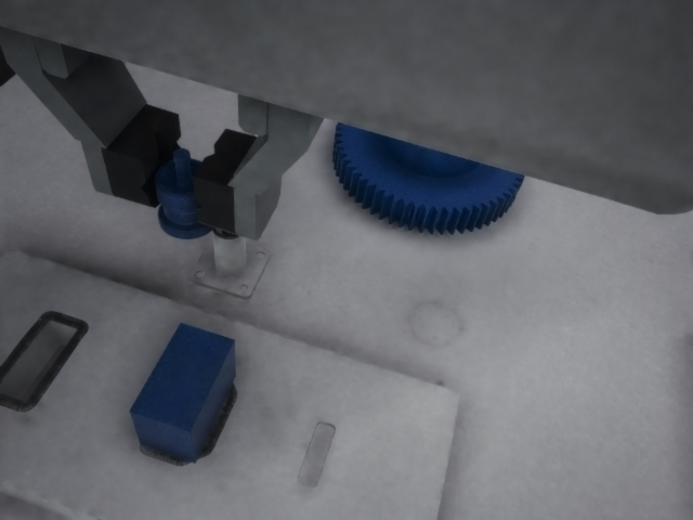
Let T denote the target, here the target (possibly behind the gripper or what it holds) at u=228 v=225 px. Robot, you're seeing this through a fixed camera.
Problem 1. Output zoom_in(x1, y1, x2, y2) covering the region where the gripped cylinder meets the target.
zoom_in(120, 90, 310, 280)
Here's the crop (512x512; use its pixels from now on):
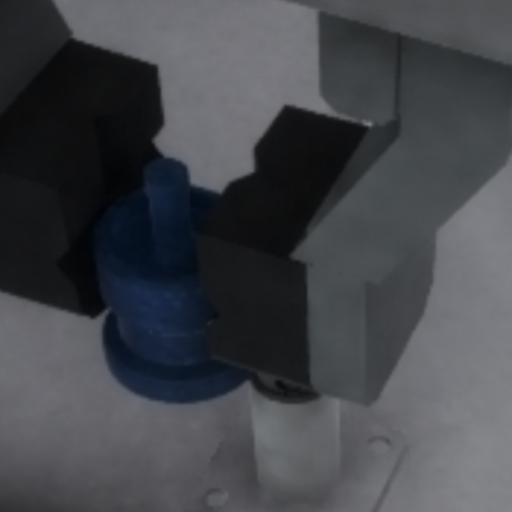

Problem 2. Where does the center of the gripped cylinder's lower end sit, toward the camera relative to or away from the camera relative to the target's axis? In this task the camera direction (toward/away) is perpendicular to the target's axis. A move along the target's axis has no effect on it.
Away

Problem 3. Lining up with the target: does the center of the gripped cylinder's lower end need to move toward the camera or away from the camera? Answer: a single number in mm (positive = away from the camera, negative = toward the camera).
-2.8

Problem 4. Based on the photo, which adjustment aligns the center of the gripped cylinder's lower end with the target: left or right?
Right

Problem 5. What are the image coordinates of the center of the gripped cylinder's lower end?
(185, 350)

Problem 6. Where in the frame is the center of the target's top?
(293, 366)

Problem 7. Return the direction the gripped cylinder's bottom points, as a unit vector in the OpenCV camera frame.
[-0.12, 0.63, 0.76]

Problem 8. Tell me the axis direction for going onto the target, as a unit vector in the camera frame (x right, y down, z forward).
[-0.12, 0.64, 0.76]

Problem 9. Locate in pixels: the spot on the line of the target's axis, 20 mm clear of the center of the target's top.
(285, 204)

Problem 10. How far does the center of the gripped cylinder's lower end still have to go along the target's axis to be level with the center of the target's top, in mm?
0.1 mm

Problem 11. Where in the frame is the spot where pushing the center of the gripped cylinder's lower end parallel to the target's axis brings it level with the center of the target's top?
(186, 351)

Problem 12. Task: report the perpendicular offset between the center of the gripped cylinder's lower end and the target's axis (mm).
10.1 mm
